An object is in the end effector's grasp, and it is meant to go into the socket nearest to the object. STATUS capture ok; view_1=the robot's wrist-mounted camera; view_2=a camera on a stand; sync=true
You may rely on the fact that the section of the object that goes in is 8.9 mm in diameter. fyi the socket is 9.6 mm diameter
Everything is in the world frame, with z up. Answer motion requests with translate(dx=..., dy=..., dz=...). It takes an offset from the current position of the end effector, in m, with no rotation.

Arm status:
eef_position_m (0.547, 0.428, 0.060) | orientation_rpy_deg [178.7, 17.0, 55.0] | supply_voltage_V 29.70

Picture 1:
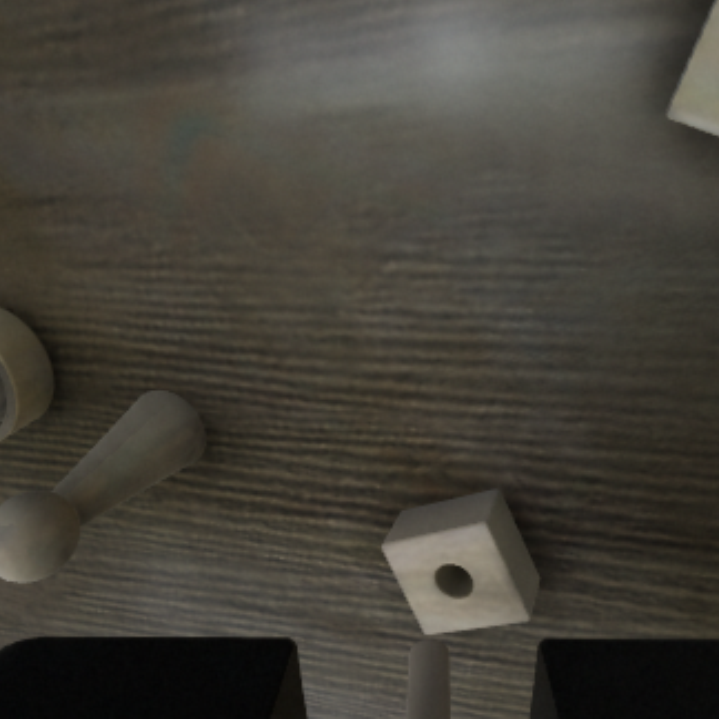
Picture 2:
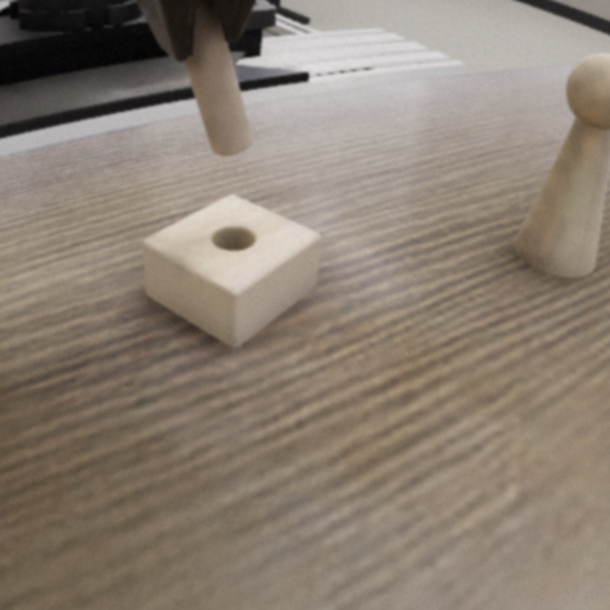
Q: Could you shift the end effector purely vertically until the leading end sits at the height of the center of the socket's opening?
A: translate(dx=0.000, dy=0.000, dz=-0.023)
